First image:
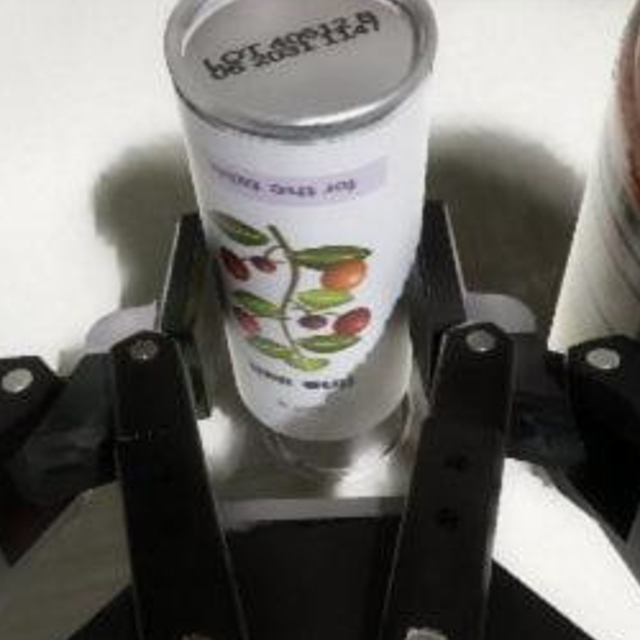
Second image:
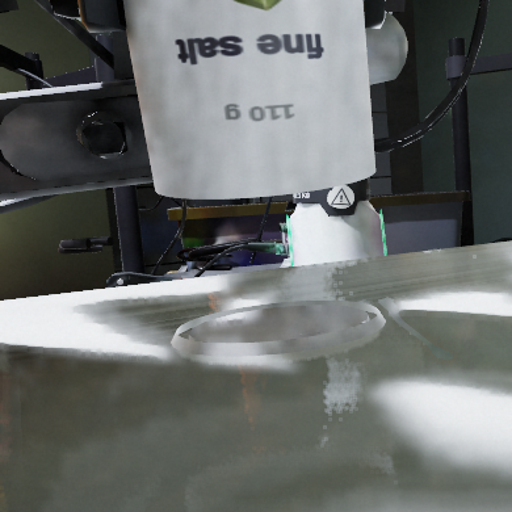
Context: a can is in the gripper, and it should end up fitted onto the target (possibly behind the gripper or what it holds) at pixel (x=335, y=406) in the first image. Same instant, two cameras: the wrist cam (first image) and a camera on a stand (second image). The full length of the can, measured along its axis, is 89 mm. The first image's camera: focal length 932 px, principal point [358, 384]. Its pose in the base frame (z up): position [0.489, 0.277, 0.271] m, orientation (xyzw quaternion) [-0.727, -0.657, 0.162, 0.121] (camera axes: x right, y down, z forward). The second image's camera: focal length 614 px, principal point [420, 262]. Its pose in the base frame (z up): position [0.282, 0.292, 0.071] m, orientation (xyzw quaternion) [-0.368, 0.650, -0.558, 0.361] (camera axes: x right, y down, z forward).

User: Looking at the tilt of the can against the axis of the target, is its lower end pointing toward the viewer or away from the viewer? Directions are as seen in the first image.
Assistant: toward
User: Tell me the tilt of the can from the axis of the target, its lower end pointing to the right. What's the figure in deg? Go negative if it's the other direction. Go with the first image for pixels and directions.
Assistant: -6
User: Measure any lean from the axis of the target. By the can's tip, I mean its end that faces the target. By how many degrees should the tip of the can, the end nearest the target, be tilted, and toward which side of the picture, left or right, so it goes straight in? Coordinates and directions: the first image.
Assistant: 6° to the right
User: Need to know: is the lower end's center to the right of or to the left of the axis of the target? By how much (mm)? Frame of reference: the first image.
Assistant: 0.3 mm left
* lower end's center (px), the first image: [323, 364]
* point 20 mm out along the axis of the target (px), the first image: [327, 375]
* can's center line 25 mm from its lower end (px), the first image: [318, 297]
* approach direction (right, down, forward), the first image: [0.08, 0.39, 0.92]
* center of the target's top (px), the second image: [281, 320]
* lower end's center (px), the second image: [269, 177]
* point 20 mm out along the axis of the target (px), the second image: [272, 217]
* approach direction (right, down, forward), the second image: [0.06, 0.99, 0.12]
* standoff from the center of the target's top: 27.5 mm
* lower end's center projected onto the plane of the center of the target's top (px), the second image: [281, 319]
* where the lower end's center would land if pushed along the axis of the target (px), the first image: [334, 408]
